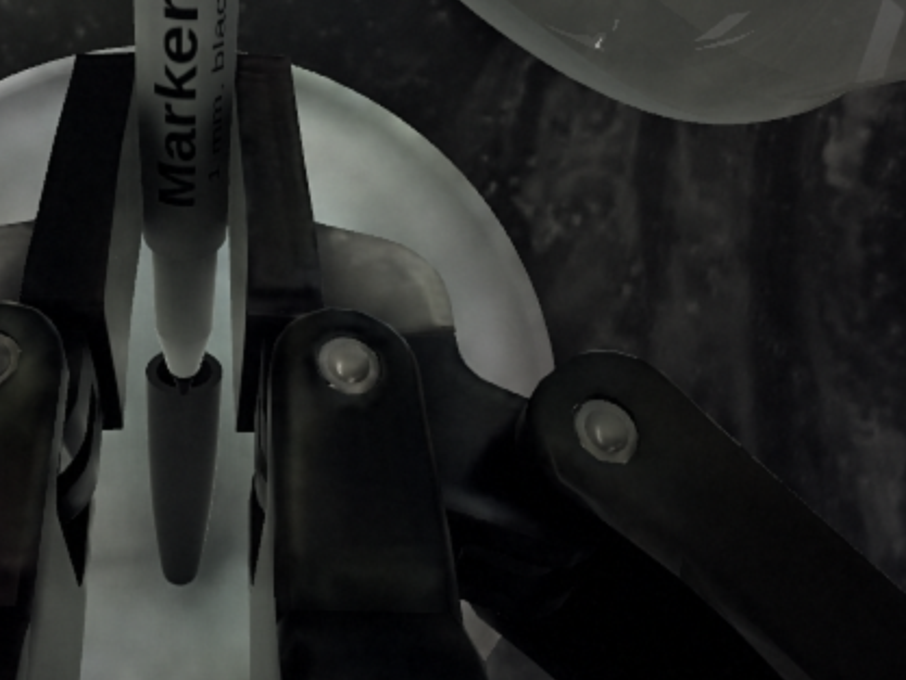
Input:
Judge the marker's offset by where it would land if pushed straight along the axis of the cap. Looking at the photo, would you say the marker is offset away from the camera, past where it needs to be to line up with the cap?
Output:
No

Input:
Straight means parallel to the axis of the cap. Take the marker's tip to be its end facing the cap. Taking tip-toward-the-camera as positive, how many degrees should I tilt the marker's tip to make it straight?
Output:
15 degrees

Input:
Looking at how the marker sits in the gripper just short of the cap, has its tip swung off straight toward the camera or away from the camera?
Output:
Its tip has swung 15° away from the camera.
